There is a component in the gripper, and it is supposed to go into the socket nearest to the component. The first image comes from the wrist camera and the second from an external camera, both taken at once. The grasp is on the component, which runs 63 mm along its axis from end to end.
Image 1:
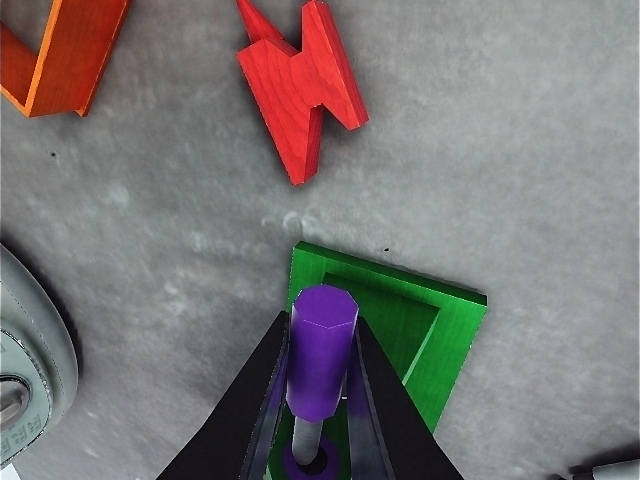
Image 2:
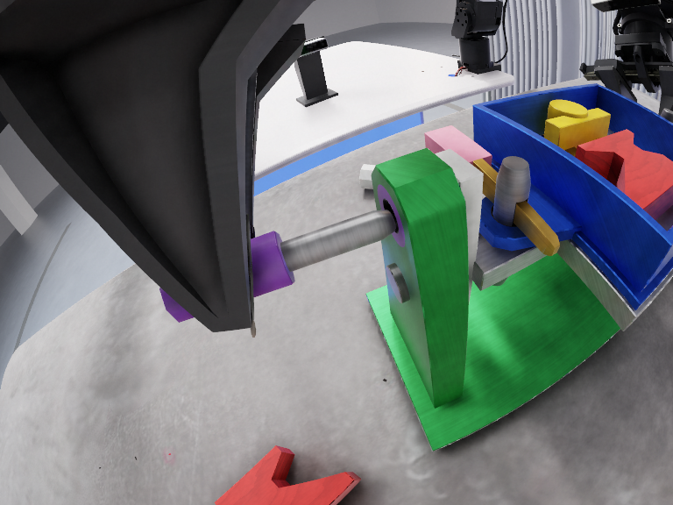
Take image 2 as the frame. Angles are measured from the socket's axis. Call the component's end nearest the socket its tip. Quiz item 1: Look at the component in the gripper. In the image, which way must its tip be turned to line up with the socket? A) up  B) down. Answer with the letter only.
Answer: A

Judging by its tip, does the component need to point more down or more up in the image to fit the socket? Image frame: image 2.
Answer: up

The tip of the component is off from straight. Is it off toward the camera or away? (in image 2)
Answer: away

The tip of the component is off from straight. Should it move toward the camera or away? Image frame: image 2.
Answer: toward

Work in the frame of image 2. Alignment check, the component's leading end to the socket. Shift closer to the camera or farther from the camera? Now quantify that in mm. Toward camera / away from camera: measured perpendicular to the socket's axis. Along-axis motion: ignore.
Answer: 2.3 mm farther

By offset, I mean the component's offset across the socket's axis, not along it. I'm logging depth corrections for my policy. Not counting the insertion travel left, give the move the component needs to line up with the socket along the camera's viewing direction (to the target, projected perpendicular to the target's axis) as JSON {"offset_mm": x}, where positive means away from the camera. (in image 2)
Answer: {"offset_mm": 2.3}

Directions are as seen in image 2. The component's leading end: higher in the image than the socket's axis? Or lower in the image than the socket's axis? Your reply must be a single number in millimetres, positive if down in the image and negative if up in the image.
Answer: 1.2

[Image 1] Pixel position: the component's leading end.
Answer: [303, 456]

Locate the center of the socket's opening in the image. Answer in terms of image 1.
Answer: [311, 458]

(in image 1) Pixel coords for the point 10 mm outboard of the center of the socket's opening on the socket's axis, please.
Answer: [315, 438]

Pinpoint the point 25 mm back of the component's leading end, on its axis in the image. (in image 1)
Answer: [311, 407]

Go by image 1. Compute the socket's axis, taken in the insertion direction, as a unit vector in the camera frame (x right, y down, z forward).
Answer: [-0.11, 0.88, 0.47]

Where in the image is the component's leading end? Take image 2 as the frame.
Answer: [391, 220]

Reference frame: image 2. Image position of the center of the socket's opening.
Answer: [391, 215]

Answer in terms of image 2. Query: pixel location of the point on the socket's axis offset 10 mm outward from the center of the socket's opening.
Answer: [357, 229]

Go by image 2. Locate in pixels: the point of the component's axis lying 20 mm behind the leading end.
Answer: [318, 245]

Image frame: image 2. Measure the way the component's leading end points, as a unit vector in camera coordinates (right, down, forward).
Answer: [0.94, -0.33, 0.05]

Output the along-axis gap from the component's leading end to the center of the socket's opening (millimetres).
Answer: 0.8

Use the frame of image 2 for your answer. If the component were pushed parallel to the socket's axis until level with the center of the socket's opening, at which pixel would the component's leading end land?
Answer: [394, 219]

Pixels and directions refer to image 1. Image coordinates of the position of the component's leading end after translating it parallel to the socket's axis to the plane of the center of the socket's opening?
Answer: [303, 457]
